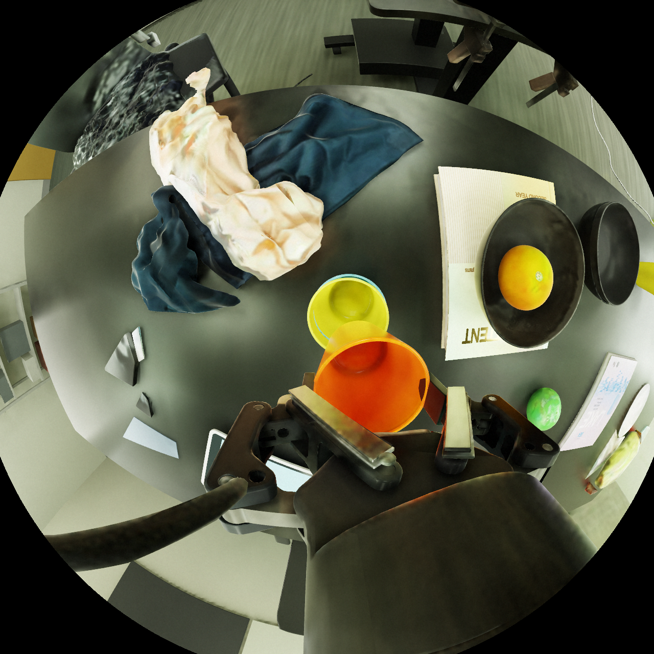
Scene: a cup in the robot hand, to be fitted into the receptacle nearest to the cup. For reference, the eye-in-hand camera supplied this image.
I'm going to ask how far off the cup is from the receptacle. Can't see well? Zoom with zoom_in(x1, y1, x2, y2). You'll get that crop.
zoom_in(260, 230, 470, 440)
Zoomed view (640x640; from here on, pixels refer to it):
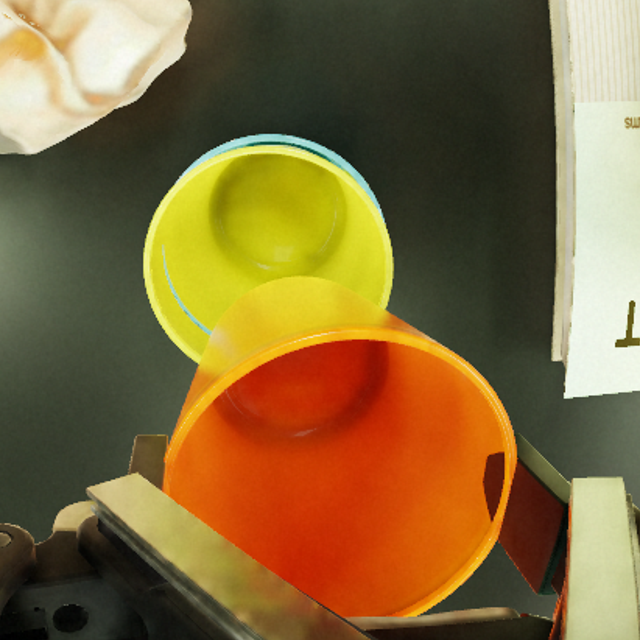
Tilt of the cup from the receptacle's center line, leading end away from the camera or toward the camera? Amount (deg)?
Away, 4°
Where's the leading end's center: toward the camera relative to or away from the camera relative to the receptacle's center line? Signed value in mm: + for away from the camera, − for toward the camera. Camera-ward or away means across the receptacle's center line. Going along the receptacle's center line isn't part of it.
+26
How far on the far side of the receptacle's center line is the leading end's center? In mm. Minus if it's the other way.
+26
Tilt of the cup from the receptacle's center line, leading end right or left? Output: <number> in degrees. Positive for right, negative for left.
-8
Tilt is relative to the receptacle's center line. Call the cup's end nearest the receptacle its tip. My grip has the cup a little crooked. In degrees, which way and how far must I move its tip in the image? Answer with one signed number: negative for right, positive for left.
-8°
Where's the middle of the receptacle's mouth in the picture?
(267, 272)
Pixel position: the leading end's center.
(295, 361)
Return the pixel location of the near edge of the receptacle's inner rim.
(277, 153)
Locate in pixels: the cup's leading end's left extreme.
(212, 356)
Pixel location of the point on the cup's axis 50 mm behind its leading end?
(320, 433)
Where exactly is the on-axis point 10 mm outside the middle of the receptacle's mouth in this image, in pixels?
(265, 282)
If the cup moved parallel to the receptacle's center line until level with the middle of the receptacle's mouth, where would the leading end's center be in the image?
(296, 353)
